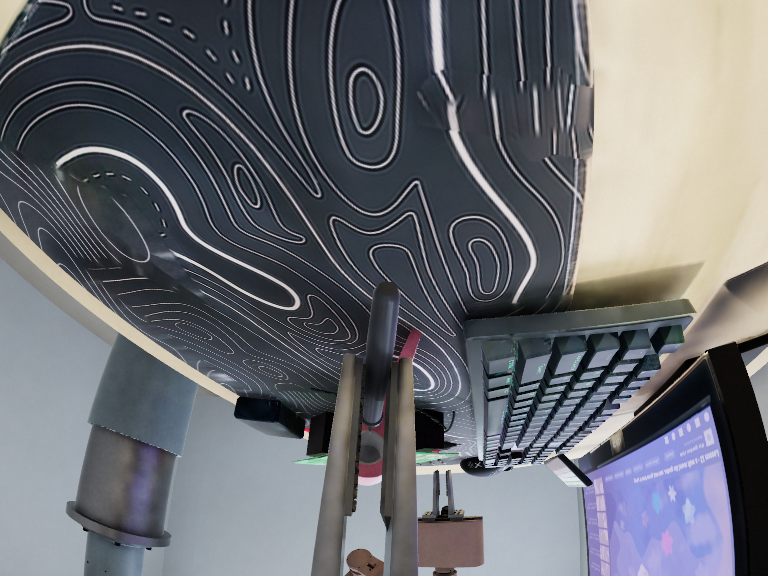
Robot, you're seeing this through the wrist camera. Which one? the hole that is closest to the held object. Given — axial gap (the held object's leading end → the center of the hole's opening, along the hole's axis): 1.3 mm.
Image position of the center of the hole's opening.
(368, 447)
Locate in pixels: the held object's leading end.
(370, 430)
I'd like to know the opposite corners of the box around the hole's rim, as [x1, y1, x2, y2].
[351, 432, 384, 462]
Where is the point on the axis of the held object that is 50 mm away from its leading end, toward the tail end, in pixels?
(375, 384)
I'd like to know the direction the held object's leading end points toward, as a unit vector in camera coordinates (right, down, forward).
[-0.07, 0.68, 0.73]
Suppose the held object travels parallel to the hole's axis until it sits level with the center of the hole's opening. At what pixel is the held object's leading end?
(369, 431)
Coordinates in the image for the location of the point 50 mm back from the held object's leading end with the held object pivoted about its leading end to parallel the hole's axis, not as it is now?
(372, 399)
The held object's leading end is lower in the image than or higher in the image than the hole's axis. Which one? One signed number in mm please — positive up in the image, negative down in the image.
8.2
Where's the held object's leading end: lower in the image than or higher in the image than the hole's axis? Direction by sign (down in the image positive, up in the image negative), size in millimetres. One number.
-8.2
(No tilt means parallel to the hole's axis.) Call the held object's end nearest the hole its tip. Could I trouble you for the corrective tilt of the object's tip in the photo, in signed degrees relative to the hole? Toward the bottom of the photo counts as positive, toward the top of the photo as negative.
-6.8°
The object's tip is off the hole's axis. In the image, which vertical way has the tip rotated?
Down
